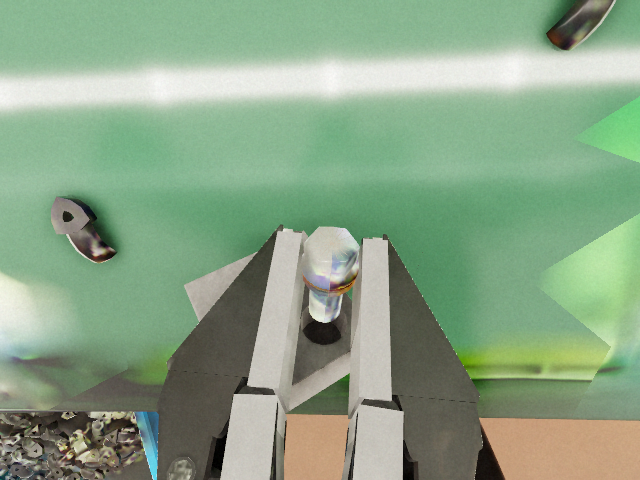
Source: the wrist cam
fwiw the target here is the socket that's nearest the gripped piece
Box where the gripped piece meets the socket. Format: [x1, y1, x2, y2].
[250, 190, 420, 360]
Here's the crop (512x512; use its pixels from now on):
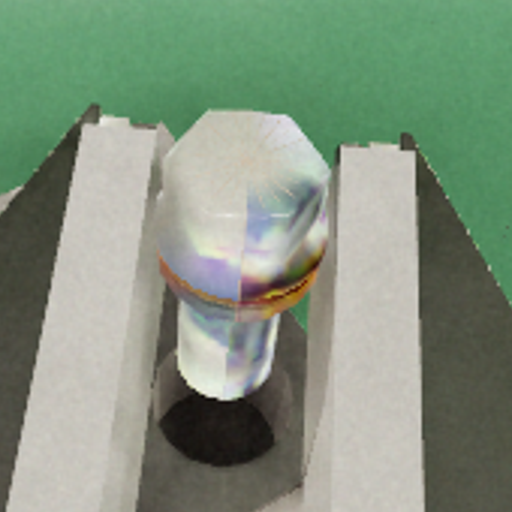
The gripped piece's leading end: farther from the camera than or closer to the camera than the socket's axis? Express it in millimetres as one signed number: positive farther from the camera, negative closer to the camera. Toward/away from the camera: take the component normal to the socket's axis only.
-0.3
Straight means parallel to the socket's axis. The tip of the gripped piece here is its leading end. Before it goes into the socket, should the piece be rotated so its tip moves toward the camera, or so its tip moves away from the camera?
It should be rotated so its tip moves away from the camera.
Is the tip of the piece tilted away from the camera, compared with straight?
No
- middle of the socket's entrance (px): (222, 396)
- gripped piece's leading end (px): (224, 361)
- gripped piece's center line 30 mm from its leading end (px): (246, 166)
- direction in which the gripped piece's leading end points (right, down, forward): [-0.05, 0.67, 0.74]
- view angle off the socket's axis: 21°
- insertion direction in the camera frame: [-0.05, 0.55, 0.83]
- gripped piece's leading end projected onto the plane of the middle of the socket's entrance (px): (218, 398)
